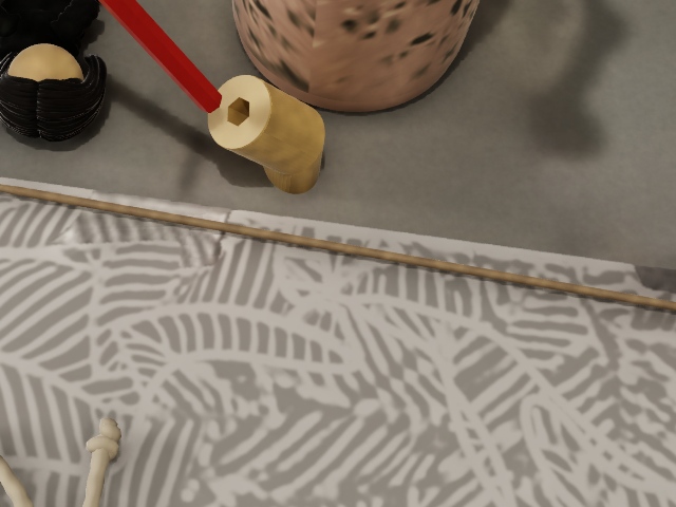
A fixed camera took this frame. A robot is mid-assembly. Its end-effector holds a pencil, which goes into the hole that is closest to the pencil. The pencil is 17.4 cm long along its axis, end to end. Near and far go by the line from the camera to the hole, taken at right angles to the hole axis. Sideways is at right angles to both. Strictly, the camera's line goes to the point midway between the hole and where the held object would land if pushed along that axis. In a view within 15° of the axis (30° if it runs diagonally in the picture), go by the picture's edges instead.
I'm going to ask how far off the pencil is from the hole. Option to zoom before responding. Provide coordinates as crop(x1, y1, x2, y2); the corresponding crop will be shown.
crop(140, 20, 280, 160)
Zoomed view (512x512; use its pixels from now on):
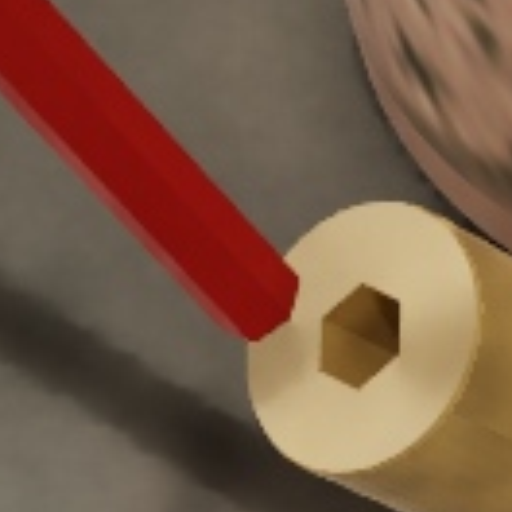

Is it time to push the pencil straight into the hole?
No. Swing the pencil's rear end 17° down in the image and 11° toward the camera, pivoting on its leading end. Shift the pencil 1.4 mm up in the image and 1.2 mm toward the camera. Then push it straight in.
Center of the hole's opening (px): [359, 336]
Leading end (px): [265, 309]
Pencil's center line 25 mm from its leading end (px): [76, 103]
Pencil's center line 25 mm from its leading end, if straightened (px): [61, 208]
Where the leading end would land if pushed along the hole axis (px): [341, 346]
